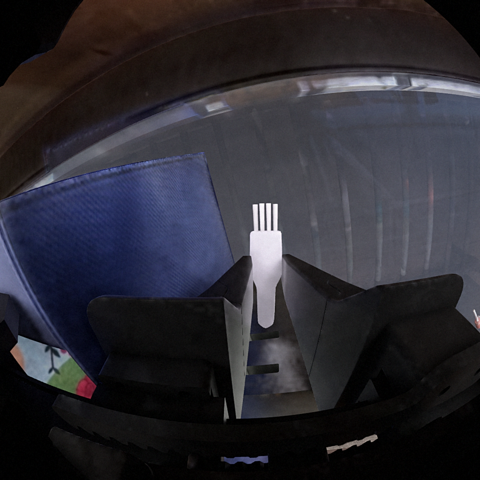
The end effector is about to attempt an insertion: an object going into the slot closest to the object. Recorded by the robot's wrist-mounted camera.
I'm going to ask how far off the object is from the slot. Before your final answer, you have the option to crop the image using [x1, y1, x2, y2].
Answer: [190, 210, 350, 370]
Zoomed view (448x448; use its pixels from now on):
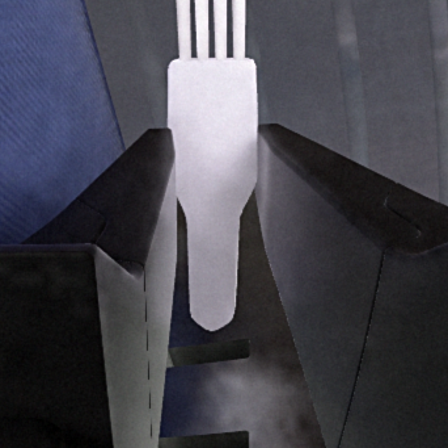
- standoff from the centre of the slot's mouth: 6.7 mm
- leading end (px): (212, 326)
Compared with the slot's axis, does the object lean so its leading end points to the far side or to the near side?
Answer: near side
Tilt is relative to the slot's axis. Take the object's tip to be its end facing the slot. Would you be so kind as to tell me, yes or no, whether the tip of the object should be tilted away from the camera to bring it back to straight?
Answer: Yes
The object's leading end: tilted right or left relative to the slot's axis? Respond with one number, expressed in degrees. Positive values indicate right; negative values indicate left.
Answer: -14
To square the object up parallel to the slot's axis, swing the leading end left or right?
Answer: right
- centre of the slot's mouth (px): (207, 353)
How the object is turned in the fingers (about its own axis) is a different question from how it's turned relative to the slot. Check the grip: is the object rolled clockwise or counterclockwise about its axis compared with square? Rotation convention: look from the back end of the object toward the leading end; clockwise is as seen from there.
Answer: clockwise
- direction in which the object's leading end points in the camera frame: [0.03, 0.99, 0.14]
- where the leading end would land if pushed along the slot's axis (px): (219, 351)
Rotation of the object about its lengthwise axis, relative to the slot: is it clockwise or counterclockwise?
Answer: clockwise
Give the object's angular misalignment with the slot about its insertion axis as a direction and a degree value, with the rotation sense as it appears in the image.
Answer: clockwise 2 deg
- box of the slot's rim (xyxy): [164, 338, 249, 367]
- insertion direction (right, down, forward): [0.26, 0.91, 0.33]
